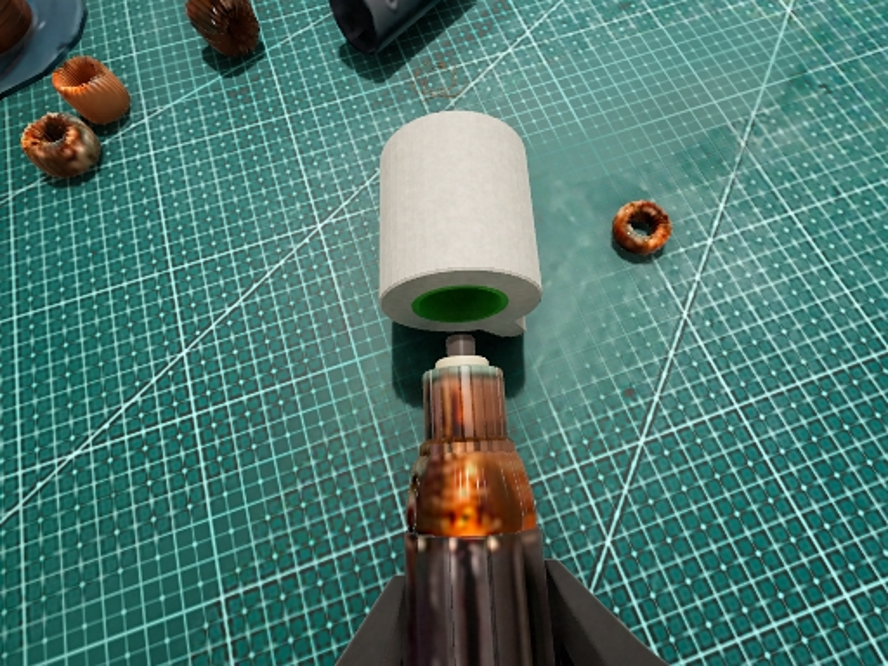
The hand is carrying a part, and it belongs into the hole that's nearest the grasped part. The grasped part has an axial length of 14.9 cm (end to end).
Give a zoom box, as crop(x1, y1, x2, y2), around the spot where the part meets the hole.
crop(170, 116, 720, 666)
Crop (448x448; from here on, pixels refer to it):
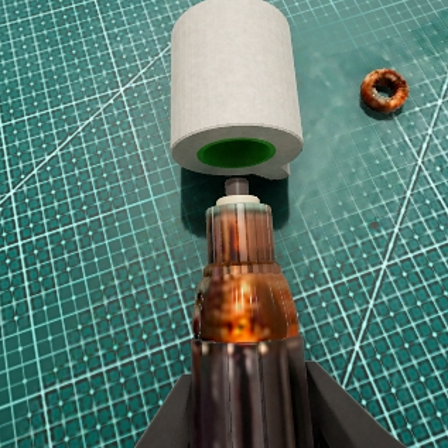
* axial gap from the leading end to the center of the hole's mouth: 7.2 mm
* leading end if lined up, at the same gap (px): [238, 177]
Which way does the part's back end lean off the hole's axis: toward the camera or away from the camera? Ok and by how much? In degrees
away, 2°
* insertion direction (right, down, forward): [-0.04, -0.95, 0.32]
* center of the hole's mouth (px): [236, 154]
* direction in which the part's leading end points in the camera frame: [-0.05, -0.96, 0.29]
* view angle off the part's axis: 74°
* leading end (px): [236, 180]
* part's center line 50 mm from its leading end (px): [247, 363]
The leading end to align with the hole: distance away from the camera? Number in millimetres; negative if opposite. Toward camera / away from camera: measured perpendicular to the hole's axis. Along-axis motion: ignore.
-3.0
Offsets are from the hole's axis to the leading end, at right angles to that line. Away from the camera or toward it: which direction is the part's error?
Away from the camera.
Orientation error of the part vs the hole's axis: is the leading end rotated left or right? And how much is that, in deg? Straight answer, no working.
0°
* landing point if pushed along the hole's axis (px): [235, 158]
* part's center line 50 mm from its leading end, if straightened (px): [246, 364]
